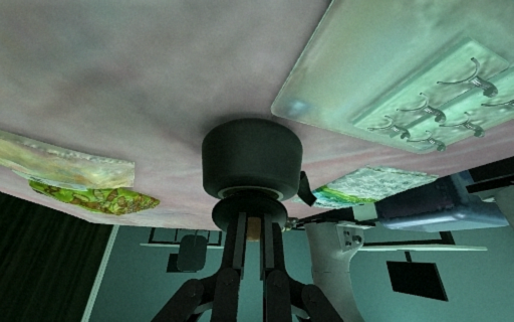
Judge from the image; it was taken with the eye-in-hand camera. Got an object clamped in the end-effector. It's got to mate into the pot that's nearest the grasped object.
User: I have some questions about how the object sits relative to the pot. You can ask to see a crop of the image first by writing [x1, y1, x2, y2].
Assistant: [200, 160, 320, 280]
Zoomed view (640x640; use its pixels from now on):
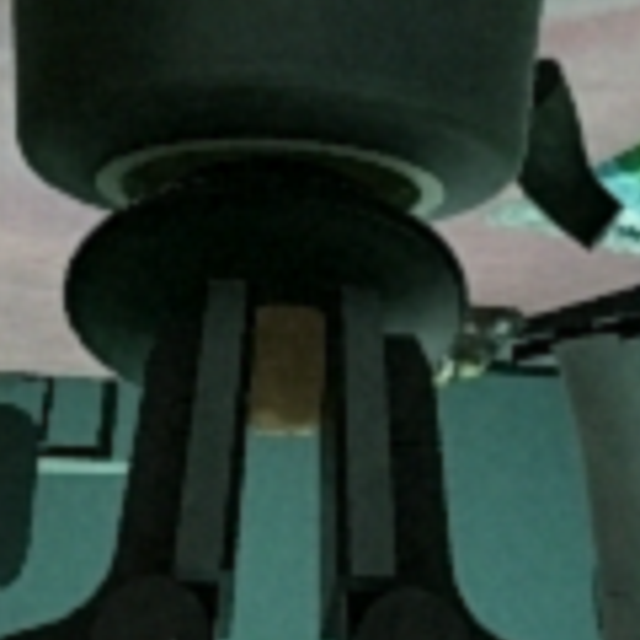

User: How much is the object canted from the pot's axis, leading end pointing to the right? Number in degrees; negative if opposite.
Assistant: -0.3

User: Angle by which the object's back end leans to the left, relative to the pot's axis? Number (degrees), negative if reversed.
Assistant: -0.3

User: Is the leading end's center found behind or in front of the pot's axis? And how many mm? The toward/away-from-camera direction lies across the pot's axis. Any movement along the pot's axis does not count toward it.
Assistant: Can't tell exactly from this view: probably between 11.0 mm in front and 3.0 mm behind. A closer look or another angle would help.

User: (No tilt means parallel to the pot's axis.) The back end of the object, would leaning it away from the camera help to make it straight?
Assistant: Yes

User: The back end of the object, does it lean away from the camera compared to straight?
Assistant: No
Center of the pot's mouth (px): (270, 195)
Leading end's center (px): (268, 242)
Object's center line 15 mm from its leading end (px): (265, 328)
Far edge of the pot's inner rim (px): (268, 231)
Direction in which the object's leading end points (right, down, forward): [0.00, -0.66, 0.75]
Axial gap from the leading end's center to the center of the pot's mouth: 9.4 mm
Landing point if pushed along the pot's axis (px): (271, 184)
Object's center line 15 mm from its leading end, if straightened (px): (264, 342)
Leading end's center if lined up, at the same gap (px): (268, 251)
